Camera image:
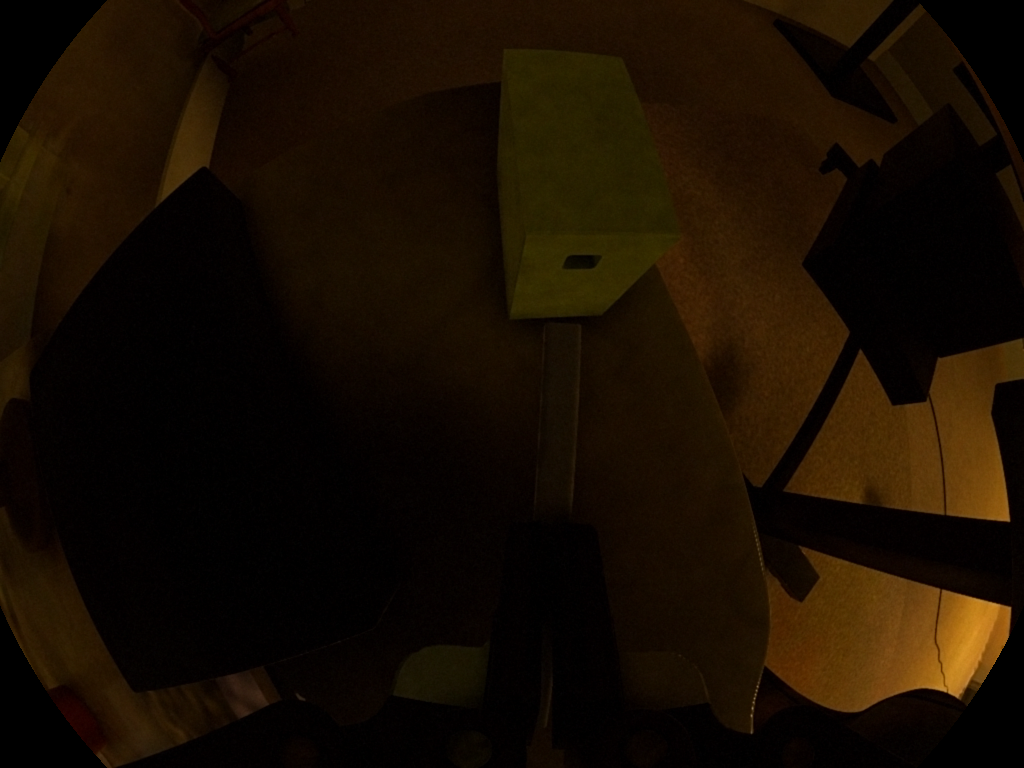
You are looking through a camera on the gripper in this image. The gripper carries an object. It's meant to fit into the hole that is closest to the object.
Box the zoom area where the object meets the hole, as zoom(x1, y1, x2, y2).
zoom(390, 200, 700, 510)
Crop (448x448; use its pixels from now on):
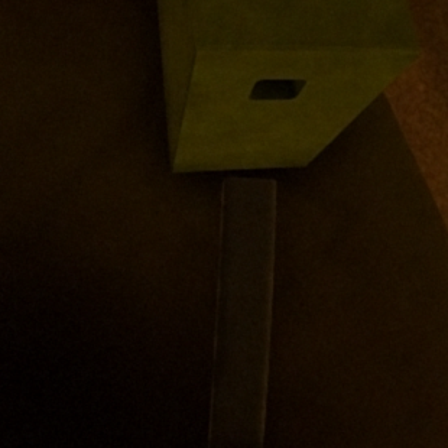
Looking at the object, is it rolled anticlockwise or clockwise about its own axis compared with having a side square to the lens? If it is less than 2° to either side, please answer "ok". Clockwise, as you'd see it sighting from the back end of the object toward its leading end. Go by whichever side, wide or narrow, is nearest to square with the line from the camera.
clockwise
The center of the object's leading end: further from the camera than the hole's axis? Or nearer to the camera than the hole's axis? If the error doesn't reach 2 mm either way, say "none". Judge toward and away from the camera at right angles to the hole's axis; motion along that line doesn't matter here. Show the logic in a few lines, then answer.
Leading end at [248, 183], hole at [277, 90]
Gap along the axis ≈ 14.6 mm
Pushed straight in, it lands at [237, 86]
Its miss has a component of 7.9 px nearer to the camera
Scale that way ≈ 2.66 px/mm
Offset = 7.9 / 2.66 = 3.0 mm
=> nearer
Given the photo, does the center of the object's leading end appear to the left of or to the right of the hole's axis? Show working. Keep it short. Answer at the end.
Leading end at [248, 183], hole at [277, 90]
Gap along the axis ≈ 14.6 mm
Pushed straight in, it lands at [237, 86]
Its miss has a component of 38.7 px to the left
Scale that way ≈ 6.82 px/mm
Offset = 38.7 / 6.82 = 5.7 mm
=> left
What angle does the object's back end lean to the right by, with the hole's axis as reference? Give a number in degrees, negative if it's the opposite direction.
-8
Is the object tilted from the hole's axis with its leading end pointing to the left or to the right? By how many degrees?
right, 8°
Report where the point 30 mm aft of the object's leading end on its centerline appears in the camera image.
[237, 404]
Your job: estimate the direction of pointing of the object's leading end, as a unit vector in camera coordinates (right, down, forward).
[0.06, -1.00, 0.08]
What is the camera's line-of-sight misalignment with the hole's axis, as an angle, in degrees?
67°
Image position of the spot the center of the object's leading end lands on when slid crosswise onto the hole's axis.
[289, 184]
